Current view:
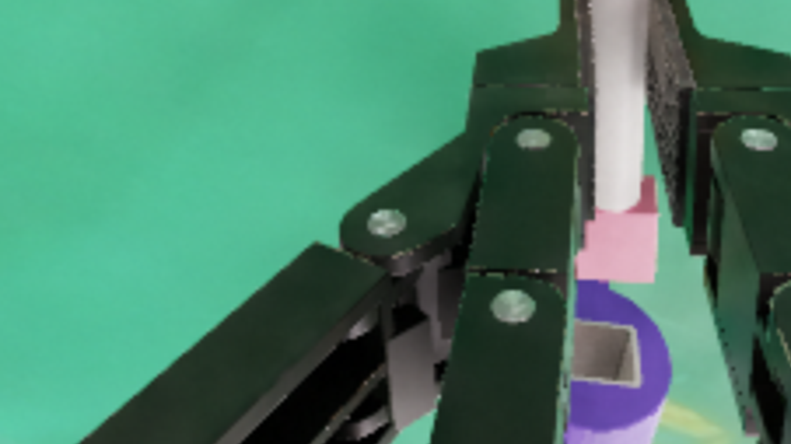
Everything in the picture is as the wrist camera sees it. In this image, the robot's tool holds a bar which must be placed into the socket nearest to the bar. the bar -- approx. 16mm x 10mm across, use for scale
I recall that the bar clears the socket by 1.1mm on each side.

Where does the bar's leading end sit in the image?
[610, 261]
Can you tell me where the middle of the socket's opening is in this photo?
[587, 350]
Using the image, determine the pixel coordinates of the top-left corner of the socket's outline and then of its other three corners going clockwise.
[541, 318], [630, 329], [635, 383], [541, 372]
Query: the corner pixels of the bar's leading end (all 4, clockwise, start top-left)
[568, 239], [651, 243], [654, 285], [566, 280]
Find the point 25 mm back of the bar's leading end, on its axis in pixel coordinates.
[612, 161]
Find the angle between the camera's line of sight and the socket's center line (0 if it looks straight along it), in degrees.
38.0 deg
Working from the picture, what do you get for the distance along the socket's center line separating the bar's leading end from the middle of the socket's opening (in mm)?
23.3 mm
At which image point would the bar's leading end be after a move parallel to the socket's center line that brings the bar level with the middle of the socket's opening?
[590, 340]
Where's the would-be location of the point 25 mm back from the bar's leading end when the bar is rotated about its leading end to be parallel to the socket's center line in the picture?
[634, 164]
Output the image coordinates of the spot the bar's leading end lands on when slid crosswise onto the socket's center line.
[607, 270]
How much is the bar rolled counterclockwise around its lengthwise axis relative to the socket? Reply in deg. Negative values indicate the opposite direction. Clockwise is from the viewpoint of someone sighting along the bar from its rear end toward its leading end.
-2.7
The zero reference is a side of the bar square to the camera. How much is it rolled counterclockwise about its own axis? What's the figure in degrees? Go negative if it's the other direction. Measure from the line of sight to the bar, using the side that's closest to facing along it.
+2.1
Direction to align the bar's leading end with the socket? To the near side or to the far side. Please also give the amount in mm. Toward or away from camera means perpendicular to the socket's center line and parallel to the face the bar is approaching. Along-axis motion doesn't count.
Near side, 2.3 mm
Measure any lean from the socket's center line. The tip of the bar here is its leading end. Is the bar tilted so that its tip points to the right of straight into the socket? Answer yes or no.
yes
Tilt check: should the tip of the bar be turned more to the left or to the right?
left
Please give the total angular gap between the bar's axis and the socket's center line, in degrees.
8.8 deg
